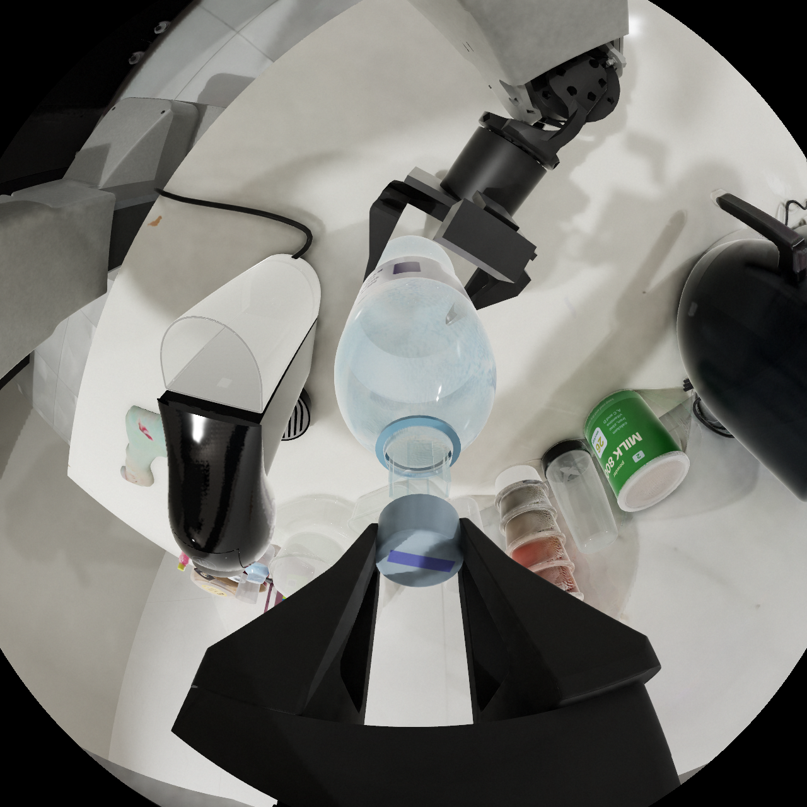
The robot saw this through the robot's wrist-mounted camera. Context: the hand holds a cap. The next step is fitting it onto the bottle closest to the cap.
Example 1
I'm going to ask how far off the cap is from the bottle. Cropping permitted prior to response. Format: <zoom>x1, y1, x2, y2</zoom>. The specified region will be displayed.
<zoom>360, 440, 510, 590</zoom>
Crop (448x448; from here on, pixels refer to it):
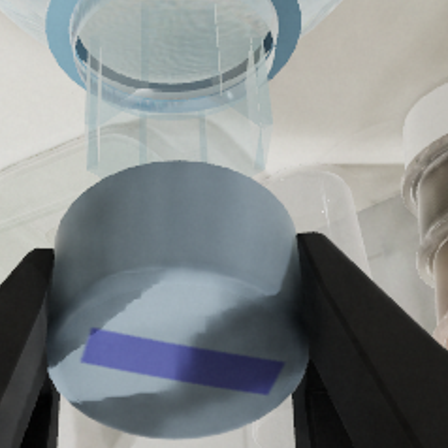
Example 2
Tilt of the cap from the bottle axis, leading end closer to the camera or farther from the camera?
Farther
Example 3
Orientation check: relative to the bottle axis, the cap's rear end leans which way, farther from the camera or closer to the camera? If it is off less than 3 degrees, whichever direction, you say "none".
Closer
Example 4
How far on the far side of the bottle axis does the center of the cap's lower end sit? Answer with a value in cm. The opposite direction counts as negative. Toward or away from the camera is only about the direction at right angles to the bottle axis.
0.96
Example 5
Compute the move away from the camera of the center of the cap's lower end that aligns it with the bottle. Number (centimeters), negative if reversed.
-0.96
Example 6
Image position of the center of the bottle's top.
(177, 148)
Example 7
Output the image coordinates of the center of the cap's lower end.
(176, 257)
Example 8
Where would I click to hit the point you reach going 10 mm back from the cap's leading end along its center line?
(176, 317)
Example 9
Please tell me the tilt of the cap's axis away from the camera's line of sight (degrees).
42
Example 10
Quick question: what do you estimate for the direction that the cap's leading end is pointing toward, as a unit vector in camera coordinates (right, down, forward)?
[0.03, -0.35, 0.94]
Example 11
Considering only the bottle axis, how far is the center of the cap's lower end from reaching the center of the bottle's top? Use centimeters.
0.90 cm
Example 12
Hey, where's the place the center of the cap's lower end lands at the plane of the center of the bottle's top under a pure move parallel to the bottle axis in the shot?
(174, 195)
